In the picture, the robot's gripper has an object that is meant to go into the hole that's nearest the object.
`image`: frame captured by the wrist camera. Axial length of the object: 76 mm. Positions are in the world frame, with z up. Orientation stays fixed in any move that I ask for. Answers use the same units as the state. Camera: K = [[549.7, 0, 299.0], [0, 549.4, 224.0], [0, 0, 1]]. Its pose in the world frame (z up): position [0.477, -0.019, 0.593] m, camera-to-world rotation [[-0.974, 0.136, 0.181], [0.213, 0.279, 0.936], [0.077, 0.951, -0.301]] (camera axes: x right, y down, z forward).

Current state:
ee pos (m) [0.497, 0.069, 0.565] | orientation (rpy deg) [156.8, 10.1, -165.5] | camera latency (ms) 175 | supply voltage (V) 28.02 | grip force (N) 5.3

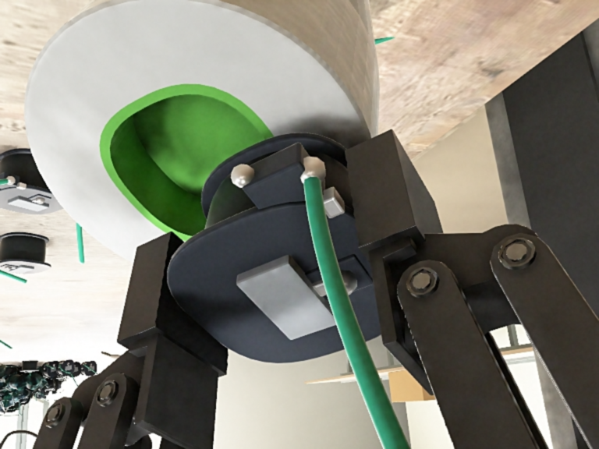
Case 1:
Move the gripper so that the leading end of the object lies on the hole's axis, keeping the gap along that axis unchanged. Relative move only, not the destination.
[0.018, -0.004, -0.004]
